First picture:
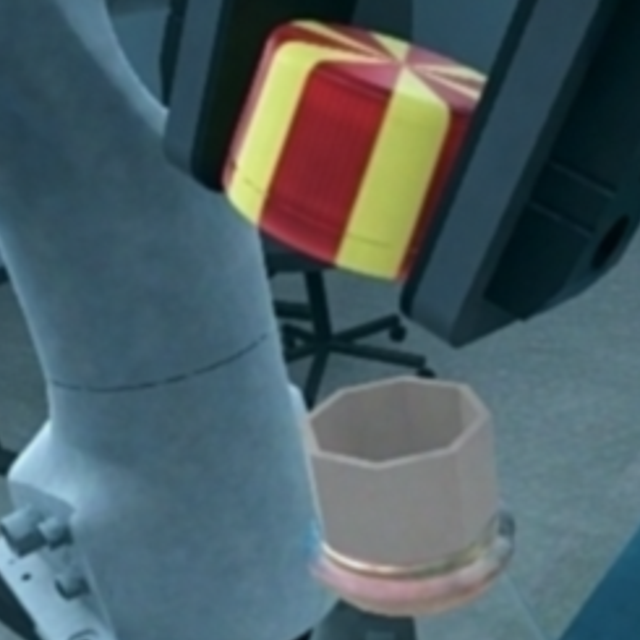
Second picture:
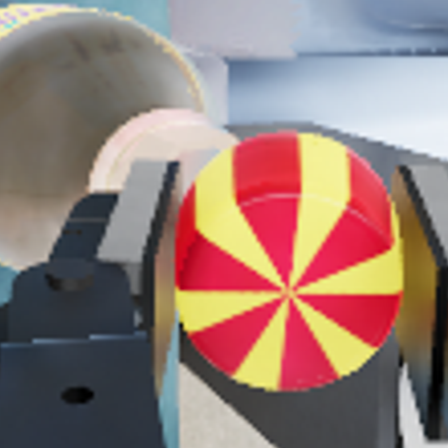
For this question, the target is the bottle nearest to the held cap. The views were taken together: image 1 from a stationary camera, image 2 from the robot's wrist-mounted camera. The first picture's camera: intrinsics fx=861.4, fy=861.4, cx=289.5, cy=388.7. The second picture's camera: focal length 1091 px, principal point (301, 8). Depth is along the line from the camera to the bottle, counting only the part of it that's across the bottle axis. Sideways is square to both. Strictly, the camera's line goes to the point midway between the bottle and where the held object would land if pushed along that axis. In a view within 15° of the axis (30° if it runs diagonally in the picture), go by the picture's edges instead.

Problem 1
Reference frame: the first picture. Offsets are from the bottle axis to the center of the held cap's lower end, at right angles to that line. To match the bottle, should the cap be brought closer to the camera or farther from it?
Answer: Farther

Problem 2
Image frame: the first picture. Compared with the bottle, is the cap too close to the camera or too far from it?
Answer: Too close

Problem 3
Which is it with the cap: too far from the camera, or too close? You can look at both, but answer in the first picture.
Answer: Too close to the camera, 1.7 mm.

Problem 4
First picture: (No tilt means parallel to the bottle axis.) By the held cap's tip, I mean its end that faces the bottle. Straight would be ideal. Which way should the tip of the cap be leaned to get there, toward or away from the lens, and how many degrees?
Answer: Toward the lens, 9°

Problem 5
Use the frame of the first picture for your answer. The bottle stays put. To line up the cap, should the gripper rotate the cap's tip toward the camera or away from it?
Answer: Rotate the tip 9° toward the camera.

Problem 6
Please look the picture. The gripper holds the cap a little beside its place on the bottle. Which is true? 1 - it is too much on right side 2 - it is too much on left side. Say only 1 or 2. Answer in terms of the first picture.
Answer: 2

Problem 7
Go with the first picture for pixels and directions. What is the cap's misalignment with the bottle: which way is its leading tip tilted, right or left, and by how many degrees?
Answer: Left, 26 degrees

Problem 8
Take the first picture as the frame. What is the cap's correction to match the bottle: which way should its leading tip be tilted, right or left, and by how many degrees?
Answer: Right, 26 degrees

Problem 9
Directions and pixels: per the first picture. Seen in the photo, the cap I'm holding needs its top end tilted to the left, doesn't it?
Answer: Yes
